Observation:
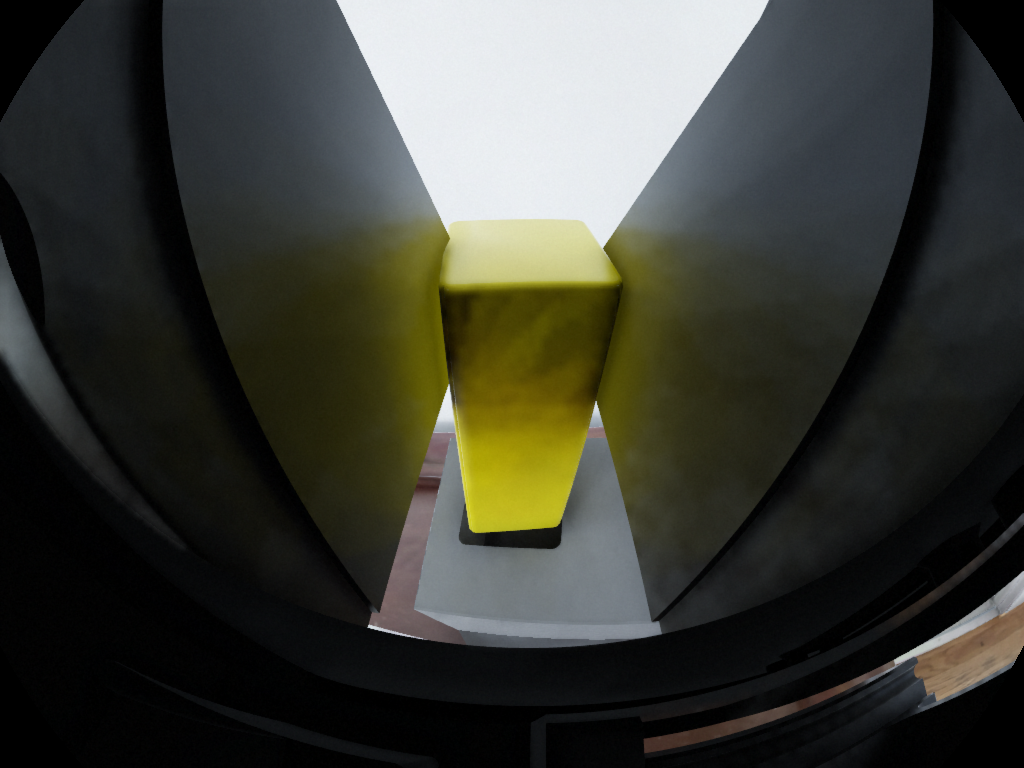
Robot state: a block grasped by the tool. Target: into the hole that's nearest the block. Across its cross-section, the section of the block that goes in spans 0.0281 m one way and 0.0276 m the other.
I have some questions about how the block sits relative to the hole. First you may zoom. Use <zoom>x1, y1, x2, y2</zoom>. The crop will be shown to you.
<zoom>300, 170, 810, 680</zoom>
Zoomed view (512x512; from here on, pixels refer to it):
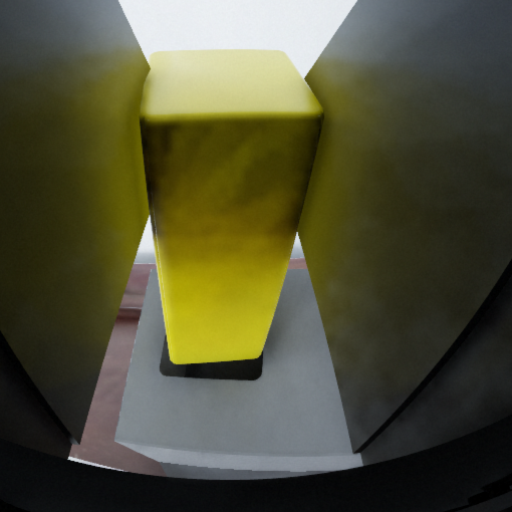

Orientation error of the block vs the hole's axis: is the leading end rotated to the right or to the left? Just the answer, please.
Left

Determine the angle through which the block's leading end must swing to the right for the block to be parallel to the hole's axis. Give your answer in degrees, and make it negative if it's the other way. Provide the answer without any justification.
11.1

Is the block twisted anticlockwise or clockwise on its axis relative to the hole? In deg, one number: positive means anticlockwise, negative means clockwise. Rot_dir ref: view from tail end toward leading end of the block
11.6

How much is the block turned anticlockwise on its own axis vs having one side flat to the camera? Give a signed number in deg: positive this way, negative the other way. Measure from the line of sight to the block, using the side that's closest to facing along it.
8.5

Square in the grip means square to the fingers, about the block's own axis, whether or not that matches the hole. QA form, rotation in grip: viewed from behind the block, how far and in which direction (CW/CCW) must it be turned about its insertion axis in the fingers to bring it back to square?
7.1° CW

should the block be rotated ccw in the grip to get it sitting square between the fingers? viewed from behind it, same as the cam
no
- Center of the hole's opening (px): (214, 331)
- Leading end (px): (212, 323)
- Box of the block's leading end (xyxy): [167, 285, 262, 365]
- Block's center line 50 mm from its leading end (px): (219, 206)
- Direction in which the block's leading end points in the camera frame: [-0.03, 0.71, 0.70]
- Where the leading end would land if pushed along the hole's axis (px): (215, 330)
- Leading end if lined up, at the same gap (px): (211, 323)
